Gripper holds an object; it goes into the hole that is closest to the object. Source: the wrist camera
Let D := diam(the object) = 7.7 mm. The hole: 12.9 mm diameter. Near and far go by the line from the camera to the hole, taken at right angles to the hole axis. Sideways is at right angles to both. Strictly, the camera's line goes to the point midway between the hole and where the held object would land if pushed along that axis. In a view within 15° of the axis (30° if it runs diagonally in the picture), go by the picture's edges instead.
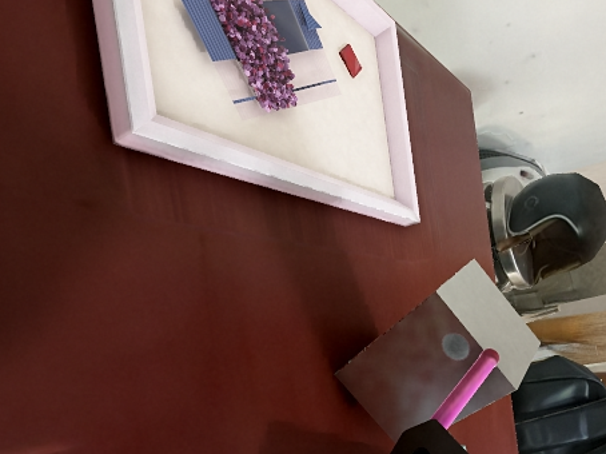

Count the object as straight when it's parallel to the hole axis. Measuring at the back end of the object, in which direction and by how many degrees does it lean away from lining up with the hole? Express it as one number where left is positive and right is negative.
+2°
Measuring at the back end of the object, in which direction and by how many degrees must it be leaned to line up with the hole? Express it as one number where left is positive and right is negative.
-2°
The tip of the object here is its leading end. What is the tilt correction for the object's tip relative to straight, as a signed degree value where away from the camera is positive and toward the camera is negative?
+22°
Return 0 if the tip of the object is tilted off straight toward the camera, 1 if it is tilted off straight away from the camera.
0
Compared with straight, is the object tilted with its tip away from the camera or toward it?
It's tilted with its tip toward the camera.
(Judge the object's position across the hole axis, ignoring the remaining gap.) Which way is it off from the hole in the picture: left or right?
Right
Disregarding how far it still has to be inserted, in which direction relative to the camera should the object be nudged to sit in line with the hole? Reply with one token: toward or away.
away
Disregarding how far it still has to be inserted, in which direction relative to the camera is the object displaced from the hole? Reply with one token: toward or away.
toward
